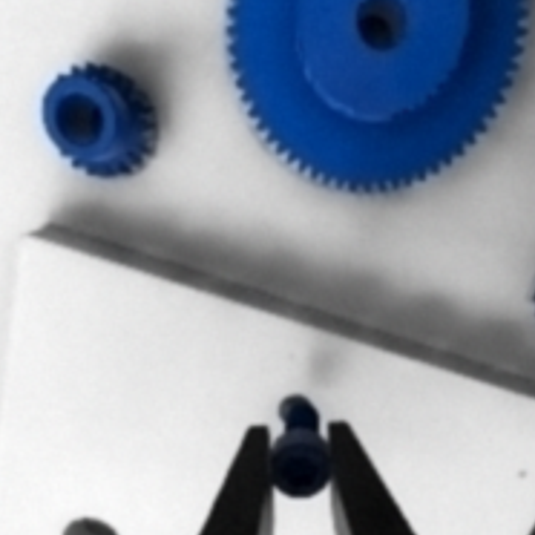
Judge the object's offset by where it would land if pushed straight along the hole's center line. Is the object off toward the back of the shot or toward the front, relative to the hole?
Toward the front
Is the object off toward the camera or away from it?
toward
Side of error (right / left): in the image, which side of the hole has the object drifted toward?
Right
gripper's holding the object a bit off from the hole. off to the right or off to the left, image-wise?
to the right
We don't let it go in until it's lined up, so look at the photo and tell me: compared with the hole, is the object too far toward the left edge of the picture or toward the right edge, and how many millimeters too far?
Toward the right edge, 1.7 mm
